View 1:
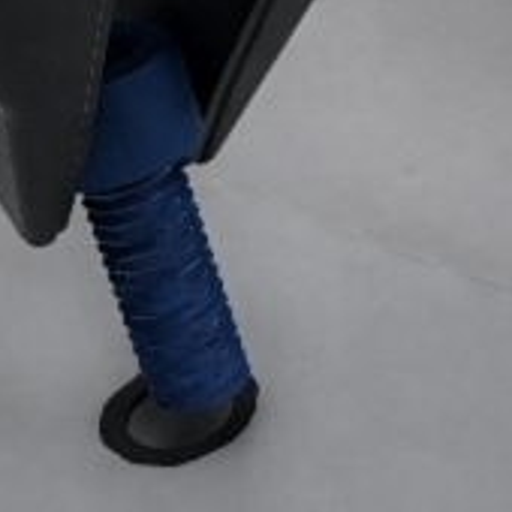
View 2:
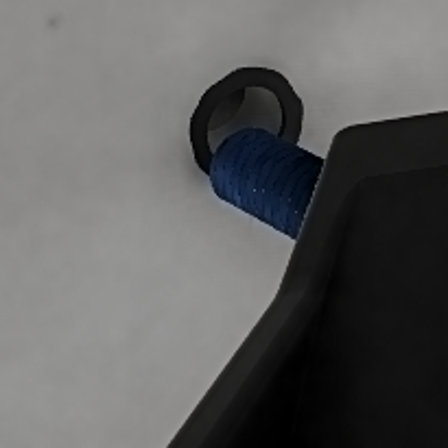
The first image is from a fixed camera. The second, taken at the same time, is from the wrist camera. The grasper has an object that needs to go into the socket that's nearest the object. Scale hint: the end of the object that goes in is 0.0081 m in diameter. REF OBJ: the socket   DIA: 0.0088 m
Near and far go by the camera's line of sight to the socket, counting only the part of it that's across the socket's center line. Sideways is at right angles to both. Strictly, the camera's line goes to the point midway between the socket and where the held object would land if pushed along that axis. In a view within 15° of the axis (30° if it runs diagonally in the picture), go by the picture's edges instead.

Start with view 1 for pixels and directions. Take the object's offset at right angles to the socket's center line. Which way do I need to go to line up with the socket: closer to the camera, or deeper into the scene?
Deeper into the scene.
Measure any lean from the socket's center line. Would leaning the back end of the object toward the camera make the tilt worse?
No
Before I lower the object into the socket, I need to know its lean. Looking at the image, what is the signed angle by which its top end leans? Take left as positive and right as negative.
2°
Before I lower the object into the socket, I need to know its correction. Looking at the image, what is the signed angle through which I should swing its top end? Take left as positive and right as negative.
-2°
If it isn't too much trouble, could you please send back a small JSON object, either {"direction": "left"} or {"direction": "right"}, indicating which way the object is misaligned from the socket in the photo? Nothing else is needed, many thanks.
{"direction": "right"}
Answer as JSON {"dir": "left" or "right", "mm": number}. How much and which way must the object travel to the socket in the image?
{"dir": "left", "mm": 2.2}
